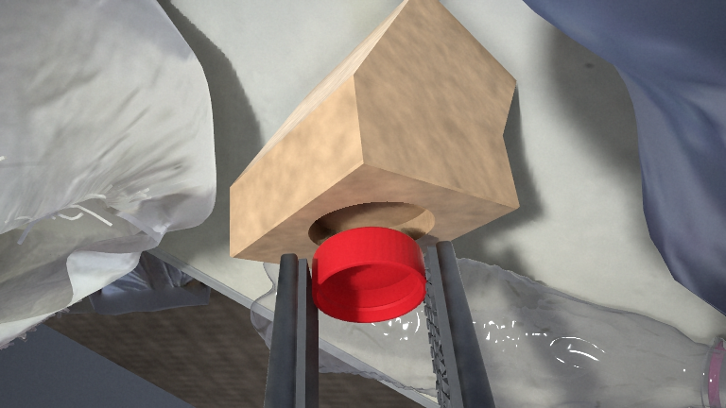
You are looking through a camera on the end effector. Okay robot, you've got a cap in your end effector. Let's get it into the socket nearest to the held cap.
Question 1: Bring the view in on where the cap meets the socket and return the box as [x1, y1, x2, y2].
[260, 168, 500, 408]
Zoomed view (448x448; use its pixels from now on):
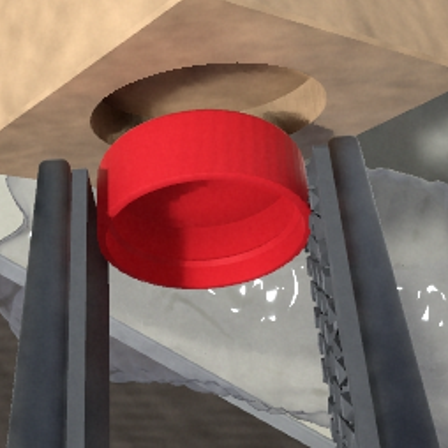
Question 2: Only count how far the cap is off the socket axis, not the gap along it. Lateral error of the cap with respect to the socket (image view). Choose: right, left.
Left
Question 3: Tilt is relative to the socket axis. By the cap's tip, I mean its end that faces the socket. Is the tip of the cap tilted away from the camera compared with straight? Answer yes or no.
yes
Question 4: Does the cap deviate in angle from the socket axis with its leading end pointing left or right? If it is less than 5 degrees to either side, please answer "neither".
neither
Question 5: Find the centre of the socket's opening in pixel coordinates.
[208, 114]
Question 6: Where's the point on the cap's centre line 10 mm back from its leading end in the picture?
[205, 227]
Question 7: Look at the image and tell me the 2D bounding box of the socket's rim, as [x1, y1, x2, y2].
[90, 62, 326, 156]
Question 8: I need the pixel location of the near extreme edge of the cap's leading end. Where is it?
[193, 105]
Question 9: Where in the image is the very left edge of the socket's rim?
[91, 127]
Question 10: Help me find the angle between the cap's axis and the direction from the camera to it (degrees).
55 degrees
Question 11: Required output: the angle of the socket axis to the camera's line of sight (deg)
68 degrees
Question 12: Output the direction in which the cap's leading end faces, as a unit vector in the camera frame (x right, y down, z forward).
[-0.06, -0.75, 0.66]
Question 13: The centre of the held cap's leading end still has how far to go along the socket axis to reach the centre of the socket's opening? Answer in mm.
8.8 mm
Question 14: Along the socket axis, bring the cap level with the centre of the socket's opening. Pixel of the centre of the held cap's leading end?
[194, 114]
